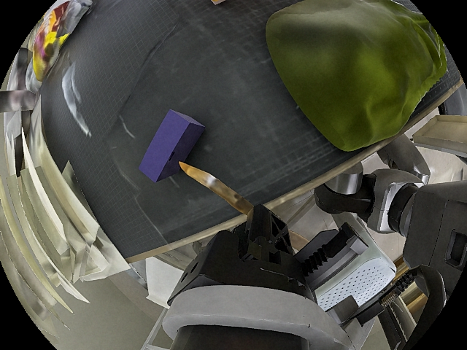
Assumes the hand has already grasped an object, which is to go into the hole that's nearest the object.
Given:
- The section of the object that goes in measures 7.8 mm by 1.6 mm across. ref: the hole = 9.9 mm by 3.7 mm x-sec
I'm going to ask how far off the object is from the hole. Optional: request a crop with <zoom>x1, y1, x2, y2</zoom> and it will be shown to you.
<zoom>130, 110, 230, 210</zoom>
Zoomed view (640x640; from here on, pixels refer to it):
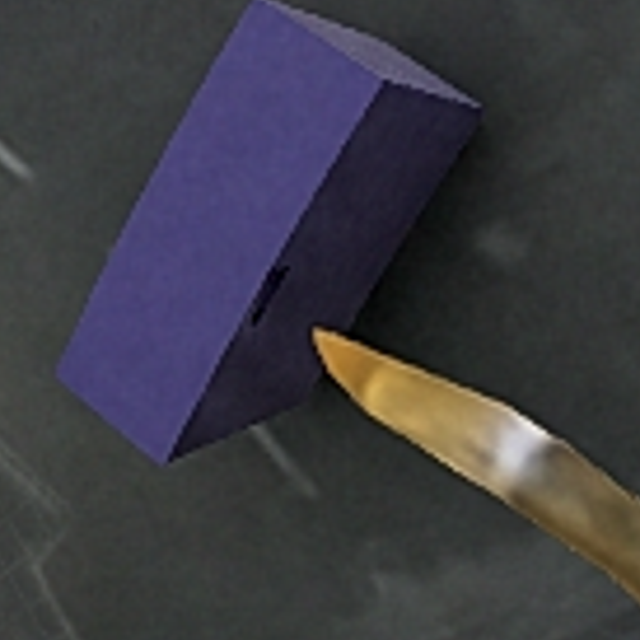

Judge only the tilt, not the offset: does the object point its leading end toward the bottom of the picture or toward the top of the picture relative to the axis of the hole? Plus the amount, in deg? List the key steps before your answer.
Leading end at (311, 332)
30 mm back along its center line: (489, 461)
If it were straight, that would be at (488, 462)
The difference has a component of 1.3 px toward the top of the picture
At about 7.54 px/mm, that's 1.3 / 7.54 = 0.2 mm
Its rear end leans asin(0.2 / 30) = 0° that way
Answer: 0°
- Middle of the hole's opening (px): (268, 296)
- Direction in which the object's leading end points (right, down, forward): [-0.81, -0.58, -0.04]
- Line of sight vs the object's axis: 75°
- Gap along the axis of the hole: 8.9 mm
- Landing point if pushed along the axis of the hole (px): (263, 295)
